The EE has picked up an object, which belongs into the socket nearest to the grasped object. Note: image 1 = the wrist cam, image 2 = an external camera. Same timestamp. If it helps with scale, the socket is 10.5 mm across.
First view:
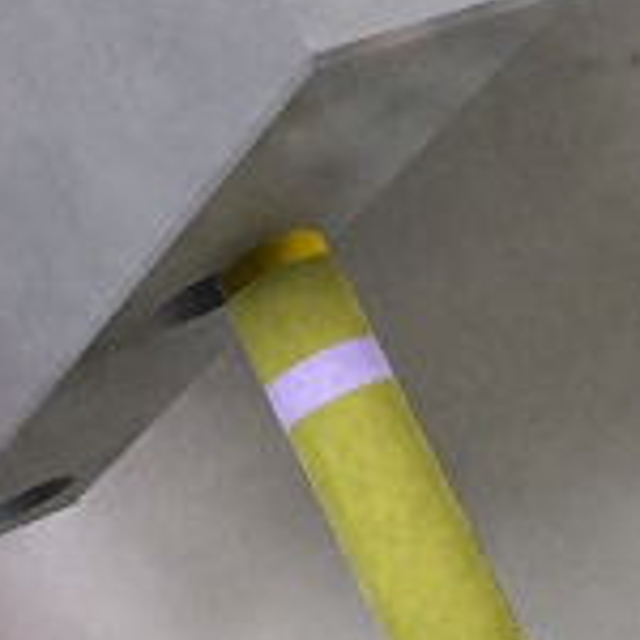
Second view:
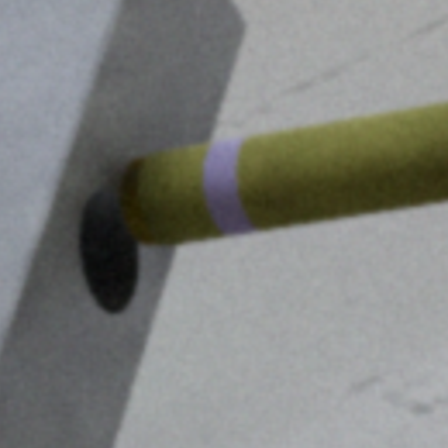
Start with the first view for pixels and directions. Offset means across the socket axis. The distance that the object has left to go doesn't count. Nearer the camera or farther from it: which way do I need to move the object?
Farther from it.
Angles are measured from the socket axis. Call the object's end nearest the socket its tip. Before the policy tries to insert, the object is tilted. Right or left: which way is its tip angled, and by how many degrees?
Right, 2 degrees
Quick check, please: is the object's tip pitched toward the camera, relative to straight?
No
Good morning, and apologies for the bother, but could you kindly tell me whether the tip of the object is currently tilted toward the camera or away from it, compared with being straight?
Away
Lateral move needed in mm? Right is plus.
-4 mm
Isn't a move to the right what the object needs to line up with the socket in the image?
No
